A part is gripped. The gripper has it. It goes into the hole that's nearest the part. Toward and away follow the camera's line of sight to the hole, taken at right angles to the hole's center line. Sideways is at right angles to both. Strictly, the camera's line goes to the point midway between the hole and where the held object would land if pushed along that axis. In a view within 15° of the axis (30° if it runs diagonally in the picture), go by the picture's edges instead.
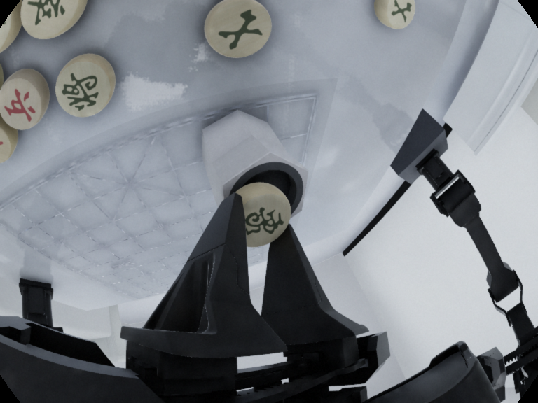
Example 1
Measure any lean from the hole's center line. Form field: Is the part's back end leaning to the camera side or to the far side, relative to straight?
The back end leans 2° to the camera side.
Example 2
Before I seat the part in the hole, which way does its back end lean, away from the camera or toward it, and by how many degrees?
Toward the camera, by 2 degrees.
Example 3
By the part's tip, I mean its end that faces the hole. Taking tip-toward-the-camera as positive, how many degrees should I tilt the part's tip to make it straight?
2 degrees
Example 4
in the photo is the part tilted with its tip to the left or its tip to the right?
left
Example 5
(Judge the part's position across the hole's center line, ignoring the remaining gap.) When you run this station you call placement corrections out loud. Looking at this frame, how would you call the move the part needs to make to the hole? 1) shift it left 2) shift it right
2
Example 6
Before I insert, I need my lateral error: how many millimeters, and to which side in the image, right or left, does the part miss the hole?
10 mm, left
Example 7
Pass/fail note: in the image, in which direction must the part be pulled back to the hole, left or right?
Right
